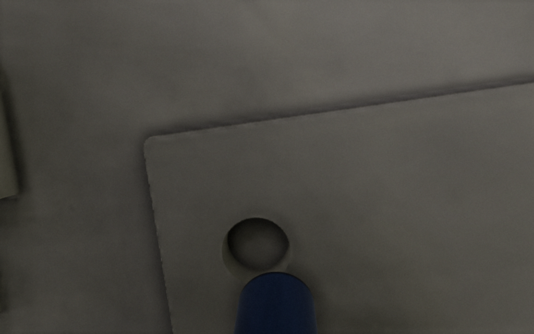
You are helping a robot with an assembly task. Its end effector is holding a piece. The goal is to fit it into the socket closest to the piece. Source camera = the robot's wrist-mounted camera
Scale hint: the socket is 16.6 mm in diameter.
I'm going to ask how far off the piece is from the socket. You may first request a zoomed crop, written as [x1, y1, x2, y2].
[210, 164, 380, 334]
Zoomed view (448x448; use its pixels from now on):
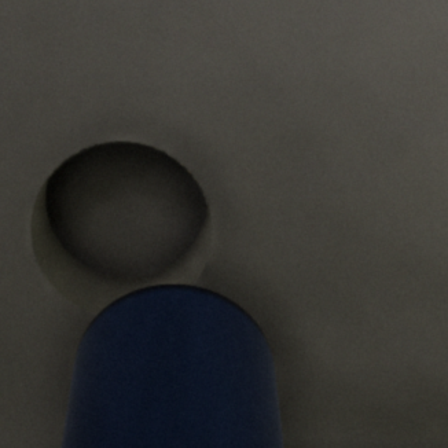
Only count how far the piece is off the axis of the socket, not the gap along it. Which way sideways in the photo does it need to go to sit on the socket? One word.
left
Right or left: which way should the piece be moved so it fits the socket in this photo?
left
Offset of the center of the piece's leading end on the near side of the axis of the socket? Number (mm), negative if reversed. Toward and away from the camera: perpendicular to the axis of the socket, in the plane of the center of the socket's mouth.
-6.1
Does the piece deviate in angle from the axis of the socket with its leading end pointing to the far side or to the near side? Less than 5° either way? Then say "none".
Near side
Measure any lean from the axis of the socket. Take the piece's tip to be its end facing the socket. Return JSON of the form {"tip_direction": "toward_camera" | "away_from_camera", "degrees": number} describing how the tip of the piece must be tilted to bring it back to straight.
{"tip_direction": "away_from_camera", "degrees": 11}
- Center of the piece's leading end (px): [174, 371]
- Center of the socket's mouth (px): [121, 230]
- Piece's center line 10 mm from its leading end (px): [172, 445]
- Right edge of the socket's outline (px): [211, 237]
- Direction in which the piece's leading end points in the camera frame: [0.03, -0.28, 0.96]
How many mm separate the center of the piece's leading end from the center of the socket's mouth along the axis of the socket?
Can't tell exactly from nearly end-on: probably 17 to 31 mm. A look from the side would help.
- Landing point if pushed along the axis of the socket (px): [174, 297]
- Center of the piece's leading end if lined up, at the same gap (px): [111, 292]
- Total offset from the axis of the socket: 8.1 mm
